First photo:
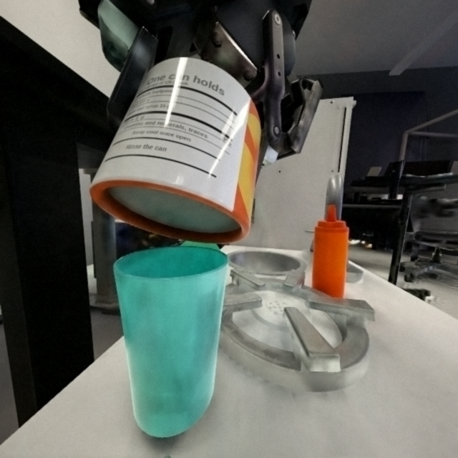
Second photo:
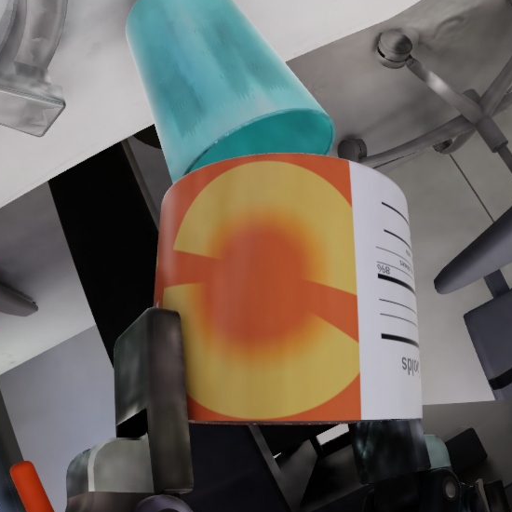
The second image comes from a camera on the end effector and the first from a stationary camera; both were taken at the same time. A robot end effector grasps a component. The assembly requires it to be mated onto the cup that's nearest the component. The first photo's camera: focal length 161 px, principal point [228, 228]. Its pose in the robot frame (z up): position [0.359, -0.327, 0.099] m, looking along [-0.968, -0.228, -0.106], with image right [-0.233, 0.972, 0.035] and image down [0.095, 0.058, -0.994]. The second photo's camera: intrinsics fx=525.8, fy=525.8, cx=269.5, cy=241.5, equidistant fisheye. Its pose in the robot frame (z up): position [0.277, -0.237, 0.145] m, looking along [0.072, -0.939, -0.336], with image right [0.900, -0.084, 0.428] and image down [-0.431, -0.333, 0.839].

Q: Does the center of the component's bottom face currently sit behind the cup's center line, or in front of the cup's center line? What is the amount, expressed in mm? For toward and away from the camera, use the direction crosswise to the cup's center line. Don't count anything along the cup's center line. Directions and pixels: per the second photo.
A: 0.6 mm in front
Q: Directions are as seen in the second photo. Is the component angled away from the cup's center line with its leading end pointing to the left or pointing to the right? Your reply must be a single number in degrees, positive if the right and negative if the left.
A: 25
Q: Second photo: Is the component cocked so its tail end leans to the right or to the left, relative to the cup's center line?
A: Left
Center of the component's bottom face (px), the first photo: [177, 225]
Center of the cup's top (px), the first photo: [177, 257]
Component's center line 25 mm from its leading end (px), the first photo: [190, 179]
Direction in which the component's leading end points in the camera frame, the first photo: [-0.15, 0.94, -0.32]
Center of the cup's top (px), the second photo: [259, 169]
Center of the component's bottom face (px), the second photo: [284, 211]
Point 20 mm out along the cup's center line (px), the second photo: [291, 228]
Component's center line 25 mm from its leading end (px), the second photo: [284, 303]
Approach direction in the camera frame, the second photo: [-0.43, -0.84, 0.34]
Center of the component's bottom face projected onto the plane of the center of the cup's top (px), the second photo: [260, 167]
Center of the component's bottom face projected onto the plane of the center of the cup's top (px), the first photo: [177, 257]
